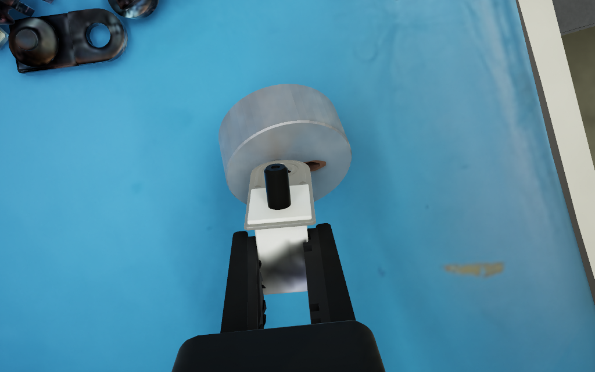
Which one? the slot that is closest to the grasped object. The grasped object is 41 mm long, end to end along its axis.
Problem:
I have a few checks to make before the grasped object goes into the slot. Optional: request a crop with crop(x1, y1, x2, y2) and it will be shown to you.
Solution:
crop(170, 70, 390, 290)
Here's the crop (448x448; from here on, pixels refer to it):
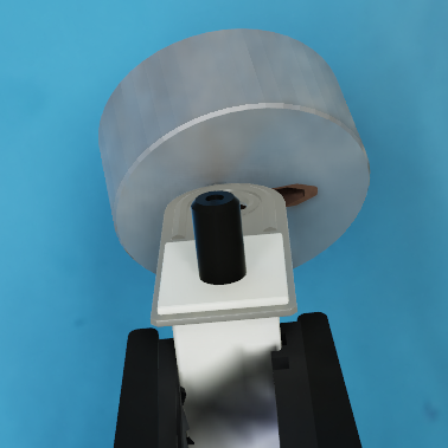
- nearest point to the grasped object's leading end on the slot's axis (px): [245, 207]
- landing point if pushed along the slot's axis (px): [224, 183]

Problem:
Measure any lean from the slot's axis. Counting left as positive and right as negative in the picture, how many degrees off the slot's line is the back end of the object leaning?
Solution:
5.9°
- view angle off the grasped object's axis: 21.8 degrees

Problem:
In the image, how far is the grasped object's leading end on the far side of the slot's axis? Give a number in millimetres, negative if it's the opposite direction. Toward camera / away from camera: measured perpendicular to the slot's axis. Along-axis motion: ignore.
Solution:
-5.7

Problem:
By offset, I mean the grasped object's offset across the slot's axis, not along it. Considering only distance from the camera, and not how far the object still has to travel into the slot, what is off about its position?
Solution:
It is too close to the camera
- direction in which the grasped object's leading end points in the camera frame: [-0.02, -0.41, 0.91]

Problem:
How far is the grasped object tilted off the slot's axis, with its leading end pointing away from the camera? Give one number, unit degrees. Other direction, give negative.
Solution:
+26.9

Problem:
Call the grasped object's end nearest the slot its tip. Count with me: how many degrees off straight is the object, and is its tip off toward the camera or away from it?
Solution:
26.9 degrees, away from the camera.
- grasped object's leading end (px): [225, 186]
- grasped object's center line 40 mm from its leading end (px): [223, 315]
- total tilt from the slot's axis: 27.5 degrees
